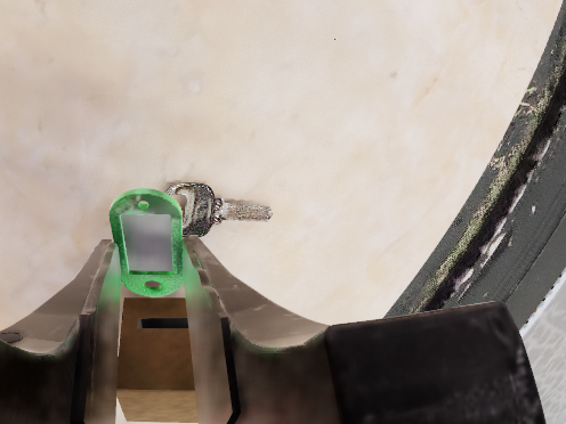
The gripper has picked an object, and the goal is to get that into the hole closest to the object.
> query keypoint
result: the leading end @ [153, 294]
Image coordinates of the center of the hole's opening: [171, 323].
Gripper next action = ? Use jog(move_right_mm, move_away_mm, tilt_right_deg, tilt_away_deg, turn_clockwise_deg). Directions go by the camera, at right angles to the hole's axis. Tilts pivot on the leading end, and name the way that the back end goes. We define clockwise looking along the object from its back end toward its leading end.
jog(5.7, -3.6, 0, -4, -1)
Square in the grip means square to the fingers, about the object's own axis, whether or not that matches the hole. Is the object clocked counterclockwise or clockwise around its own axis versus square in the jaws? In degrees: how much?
7 degrees clockwise
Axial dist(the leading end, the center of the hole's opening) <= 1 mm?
no
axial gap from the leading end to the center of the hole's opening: 16.1 mm
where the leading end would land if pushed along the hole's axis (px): [156, 316]
